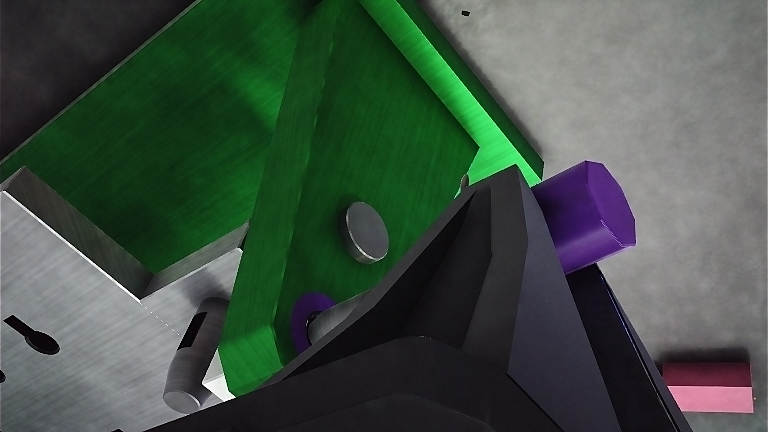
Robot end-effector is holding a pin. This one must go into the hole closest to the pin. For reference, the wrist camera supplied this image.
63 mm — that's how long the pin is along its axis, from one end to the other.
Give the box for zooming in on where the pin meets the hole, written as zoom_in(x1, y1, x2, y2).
zoom_in(260, 290, 360, 390)
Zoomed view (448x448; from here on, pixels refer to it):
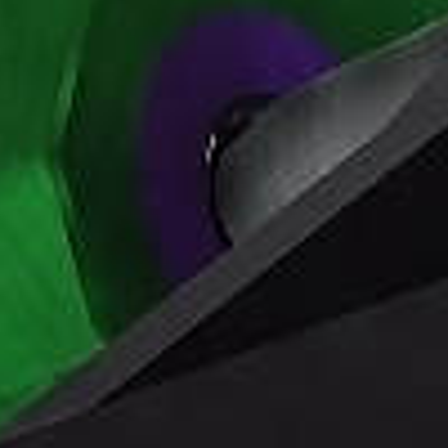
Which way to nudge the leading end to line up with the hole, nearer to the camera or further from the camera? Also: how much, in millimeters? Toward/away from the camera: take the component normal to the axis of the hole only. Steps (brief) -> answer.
Leading end at (260, 209), hole at (285, 205)
Gap along the axis ≈ 2.6 mm
Pushed straight in, it lands at (217, 228)
Its miss has a component of 71.4 px nearer to the camera
Scale that way ≈ 15.09 px/mm
Offset = 71.4 / 15.09 = 4.7 mm
So: 4.7 mm further
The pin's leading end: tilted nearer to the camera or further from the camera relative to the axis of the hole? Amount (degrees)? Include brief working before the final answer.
If it were straight, the pin would be seen about 50° from end-on
It's seen about 50° from end-on
Its tail end leans 50 - 50 = 0°
So: 0°
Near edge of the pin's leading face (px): (213, 230)
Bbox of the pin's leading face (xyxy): [204, 135, 315, 284]
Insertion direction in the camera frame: [-0.74, 0.39, 0.54]
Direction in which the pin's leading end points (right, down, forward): [-0.75, 0.40, 0.54]
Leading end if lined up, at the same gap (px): (327, 186)
